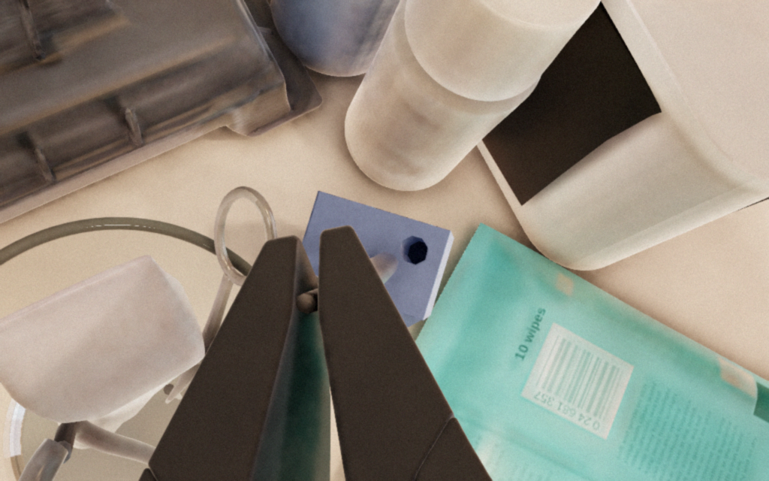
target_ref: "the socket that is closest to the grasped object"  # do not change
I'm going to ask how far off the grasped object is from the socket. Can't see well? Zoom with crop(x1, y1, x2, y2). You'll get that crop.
crop(310, 180, 450, 320)
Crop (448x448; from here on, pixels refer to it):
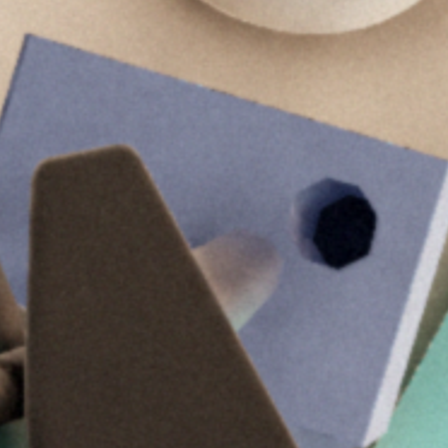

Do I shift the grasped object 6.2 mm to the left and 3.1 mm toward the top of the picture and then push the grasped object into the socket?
Not yet. That move goes the wrong way. Tilt the grasped object's tail end 4 deg toward the top of the picture, pivoting on its leading end. Shift the grasped object 6.2 mm to the right and 3.1 mm toward the top of the picture. Then slide it straight in.
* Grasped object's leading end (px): (245, 264)
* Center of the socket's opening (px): (332, 224)
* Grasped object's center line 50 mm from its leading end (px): (171, 306)
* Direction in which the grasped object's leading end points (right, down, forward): [0.08, -0.02, 1.00]
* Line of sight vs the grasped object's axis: 5 deg

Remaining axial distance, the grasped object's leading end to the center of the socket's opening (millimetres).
Unclear from nearly end-on: about 0 to 21 mm. A look from the side would settle it.
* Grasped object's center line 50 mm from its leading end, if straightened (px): (154, 242)
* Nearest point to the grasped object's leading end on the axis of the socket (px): (329, 221)
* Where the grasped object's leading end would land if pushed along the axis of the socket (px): (250, 265)
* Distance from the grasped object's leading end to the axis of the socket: 6.9 mm
